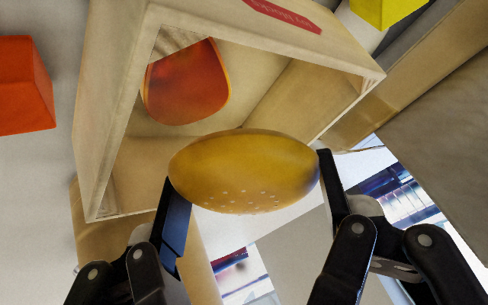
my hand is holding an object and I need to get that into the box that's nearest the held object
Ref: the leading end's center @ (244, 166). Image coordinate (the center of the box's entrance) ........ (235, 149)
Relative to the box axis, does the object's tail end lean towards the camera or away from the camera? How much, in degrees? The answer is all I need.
8° towards
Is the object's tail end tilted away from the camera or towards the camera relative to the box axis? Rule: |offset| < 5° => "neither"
Towards
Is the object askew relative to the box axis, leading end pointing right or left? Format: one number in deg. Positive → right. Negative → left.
20
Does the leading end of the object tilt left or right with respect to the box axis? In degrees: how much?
20° right
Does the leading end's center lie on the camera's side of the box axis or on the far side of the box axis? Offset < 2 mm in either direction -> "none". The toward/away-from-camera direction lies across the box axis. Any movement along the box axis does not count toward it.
Camera's side
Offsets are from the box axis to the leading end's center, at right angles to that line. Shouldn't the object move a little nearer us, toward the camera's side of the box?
No
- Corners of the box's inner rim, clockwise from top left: (161, 18), (377, 80), (258, 189), (94, 219)
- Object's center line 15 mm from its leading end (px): (245, 193)
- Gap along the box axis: 14 mm
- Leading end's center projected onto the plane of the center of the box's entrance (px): (233, 144)
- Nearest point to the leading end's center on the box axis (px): (245, 170)
